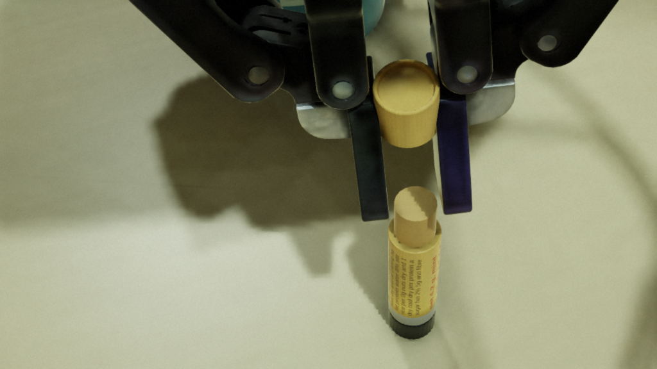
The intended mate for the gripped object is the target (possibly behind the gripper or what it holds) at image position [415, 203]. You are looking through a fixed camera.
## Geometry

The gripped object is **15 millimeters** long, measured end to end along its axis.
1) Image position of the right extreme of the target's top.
(437, 204)
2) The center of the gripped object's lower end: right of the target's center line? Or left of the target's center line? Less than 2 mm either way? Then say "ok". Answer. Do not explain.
left
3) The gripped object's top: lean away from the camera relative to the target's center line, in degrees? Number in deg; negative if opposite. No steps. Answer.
-8
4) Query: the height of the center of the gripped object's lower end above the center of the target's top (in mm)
34.4 mm
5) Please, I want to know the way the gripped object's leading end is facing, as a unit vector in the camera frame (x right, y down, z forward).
[0.10, 0.47, 0.87]
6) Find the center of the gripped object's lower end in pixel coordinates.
(407, 121)
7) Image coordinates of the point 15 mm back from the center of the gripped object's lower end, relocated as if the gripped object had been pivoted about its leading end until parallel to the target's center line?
(408, 79)
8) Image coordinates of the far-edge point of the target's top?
(416, 186)
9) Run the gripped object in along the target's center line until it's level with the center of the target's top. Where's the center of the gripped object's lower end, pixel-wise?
(406, 203)
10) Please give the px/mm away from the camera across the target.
3.0
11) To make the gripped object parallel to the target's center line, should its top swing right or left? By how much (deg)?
right, 2°
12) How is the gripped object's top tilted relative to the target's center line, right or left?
left
